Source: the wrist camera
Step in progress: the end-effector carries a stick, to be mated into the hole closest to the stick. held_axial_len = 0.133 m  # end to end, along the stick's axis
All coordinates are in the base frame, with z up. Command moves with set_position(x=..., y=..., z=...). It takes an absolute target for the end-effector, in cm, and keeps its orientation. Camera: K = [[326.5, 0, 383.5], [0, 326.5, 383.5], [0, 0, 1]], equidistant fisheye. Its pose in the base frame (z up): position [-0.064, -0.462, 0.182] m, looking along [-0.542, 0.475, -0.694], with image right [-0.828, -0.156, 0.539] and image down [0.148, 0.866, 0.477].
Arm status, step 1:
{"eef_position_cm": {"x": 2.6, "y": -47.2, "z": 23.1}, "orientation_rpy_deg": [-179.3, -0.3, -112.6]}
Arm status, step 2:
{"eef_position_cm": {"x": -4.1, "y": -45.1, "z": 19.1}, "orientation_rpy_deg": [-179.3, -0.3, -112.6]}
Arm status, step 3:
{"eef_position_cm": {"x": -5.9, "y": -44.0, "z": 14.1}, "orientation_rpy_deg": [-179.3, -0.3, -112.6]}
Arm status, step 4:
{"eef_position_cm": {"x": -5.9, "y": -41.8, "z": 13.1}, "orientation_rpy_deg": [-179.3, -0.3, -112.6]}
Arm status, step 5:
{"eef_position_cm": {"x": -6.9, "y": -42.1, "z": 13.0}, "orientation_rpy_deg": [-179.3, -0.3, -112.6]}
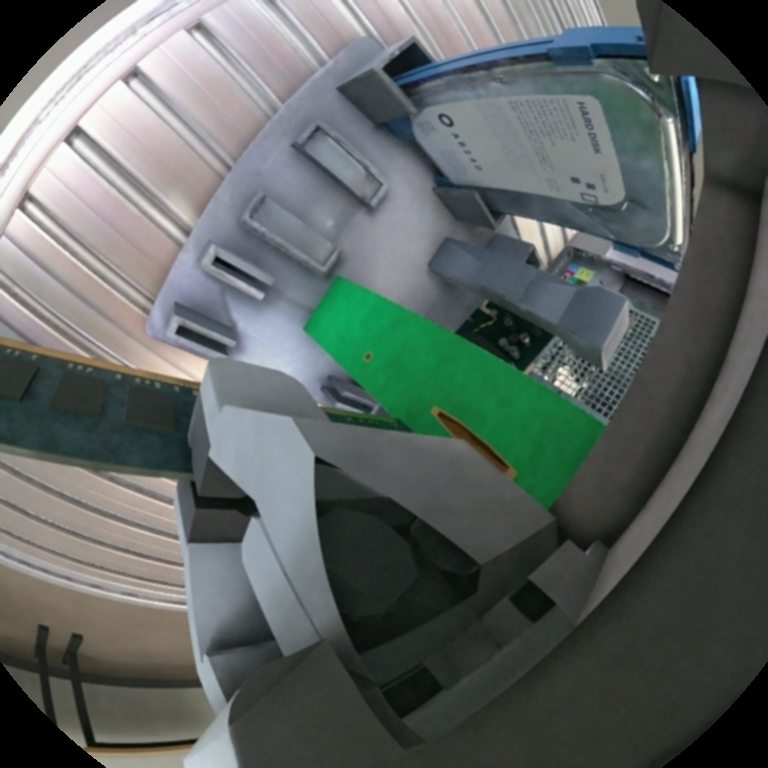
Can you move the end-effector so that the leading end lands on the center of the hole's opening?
set_position(x=-7.7, y=-42.8, z=14.1)

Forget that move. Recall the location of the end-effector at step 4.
{"x": -5.9, "y": -41.8, "z": 13.1}

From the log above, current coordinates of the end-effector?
{"x": -6.9, "y": -42.1, "z": 13.0}
